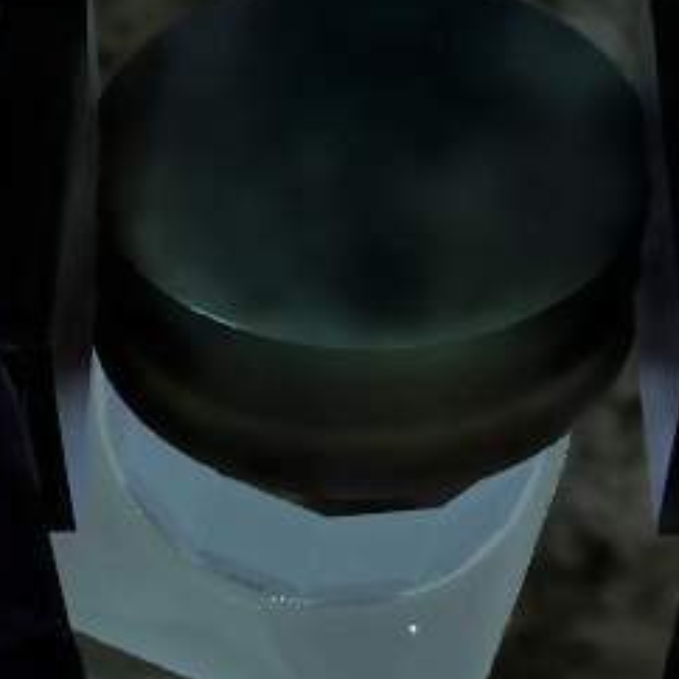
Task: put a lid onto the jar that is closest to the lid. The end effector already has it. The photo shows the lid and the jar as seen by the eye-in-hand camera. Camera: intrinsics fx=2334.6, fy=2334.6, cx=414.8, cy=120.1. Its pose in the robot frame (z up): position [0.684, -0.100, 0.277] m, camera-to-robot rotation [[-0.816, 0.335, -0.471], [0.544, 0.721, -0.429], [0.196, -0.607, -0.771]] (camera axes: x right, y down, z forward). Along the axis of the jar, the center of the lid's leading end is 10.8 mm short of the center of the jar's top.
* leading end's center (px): [364, 285]

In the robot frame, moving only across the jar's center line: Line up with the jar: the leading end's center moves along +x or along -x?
-x

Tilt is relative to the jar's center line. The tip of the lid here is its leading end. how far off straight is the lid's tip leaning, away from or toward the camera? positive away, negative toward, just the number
-9°

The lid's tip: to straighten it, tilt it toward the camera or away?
Away, by 9°.

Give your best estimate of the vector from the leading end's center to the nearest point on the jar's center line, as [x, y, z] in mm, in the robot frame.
[-1.8, -2.4, 0.0]

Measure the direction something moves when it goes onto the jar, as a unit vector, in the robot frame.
[0.00, 0.00, -1.00]
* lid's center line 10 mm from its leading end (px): [366, 193]
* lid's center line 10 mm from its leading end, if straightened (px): [388, 214]
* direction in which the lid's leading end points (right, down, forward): [-0.02, 0.76, 0.64]
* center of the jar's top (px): [344, 327]
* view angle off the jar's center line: 34 deg
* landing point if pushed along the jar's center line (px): [341, 357]

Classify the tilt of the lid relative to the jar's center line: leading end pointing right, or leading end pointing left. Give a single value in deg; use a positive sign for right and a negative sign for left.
12

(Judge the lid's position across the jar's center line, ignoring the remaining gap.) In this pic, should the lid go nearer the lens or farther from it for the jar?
Farther

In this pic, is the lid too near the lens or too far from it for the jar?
Too near
